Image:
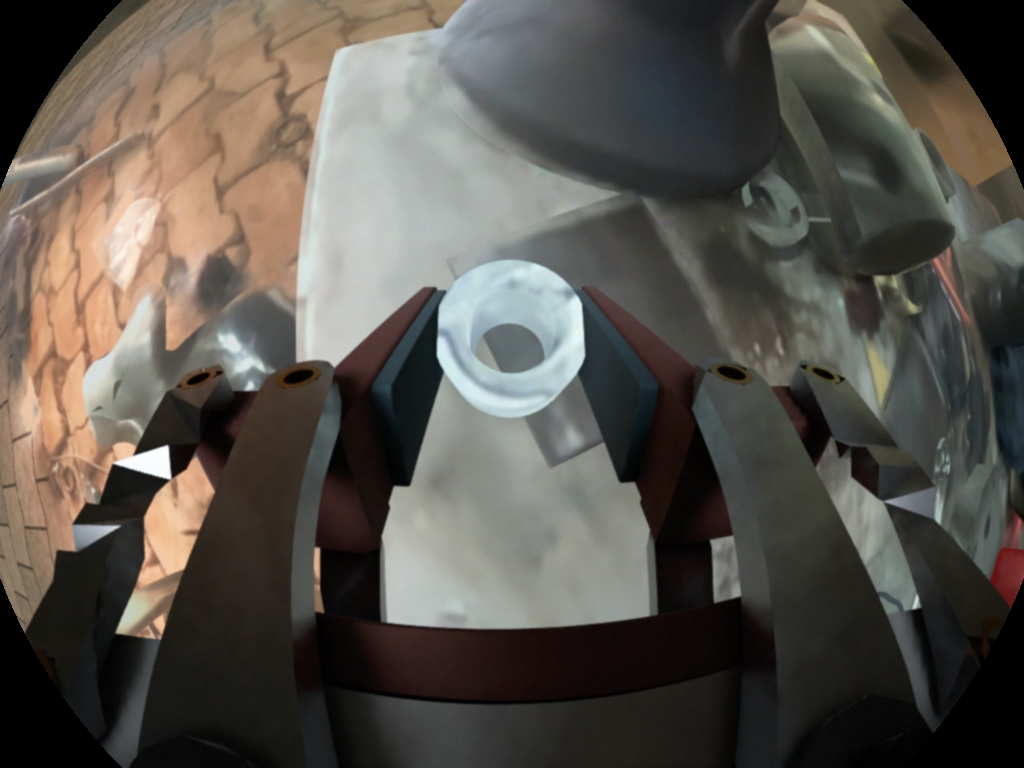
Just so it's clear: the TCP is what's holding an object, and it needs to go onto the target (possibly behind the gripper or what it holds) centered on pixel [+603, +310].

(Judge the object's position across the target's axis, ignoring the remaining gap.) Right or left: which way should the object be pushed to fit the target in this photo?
It should be pushed to the right.
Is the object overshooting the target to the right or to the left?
left
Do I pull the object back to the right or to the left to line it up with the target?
right
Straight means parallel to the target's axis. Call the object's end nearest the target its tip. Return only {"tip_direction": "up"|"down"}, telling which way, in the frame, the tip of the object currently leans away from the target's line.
{"tip_direction": "down"}
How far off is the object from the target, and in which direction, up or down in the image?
18.8 mm down
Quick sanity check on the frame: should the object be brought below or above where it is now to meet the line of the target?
Above
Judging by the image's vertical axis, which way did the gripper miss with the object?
Down
